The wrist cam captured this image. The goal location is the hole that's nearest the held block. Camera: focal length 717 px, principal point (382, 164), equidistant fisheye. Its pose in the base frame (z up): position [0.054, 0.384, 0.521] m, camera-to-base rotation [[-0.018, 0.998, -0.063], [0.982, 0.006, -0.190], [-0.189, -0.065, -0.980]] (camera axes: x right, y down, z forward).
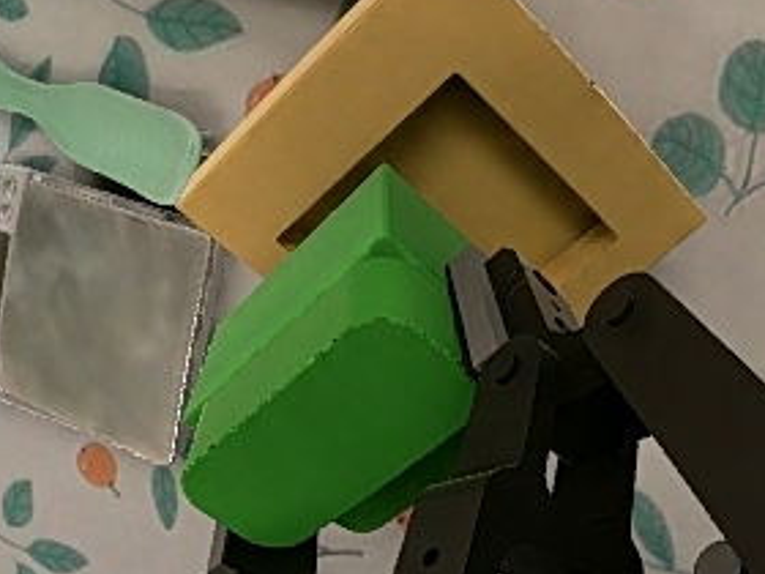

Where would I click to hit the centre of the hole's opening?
(450, 240)
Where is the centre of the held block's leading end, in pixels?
(388, 327)
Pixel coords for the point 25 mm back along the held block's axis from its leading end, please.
(389, 387)
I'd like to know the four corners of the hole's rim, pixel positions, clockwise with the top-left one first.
(274, 239), (455, 70), (619, 237), (444, 372)
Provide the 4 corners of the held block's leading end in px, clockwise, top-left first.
(215, 327), (384, 160), (561, 322), (391, 457)
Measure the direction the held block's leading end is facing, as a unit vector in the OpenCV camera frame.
[0.00, -0.32, 0.95]
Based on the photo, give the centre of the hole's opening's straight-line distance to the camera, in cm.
19.0 cm
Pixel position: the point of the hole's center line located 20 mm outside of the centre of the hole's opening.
(456, 283)
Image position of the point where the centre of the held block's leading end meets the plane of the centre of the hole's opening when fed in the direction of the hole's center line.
(388, 282)
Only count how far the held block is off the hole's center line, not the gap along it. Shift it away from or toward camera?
Toward
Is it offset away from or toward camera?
Away
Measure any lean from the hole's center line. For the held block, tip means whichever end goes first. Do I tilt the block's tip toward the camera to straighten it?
Yes.
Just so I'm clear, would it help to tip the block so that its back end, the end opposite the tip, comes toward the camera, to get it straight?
No
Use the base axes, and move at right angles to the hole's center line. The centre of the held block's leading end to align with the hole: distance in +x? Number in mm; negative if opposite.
-12.1
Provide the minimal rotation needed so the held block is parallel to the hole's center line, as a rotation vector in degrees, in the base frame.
[0, 6, -2]
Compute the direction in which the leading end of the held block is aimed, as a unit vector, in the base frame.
[-0.38, -0.18, -0.91]
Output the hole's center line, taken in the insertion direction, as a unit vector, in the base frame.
[-0.49, -0.17, -0.86]
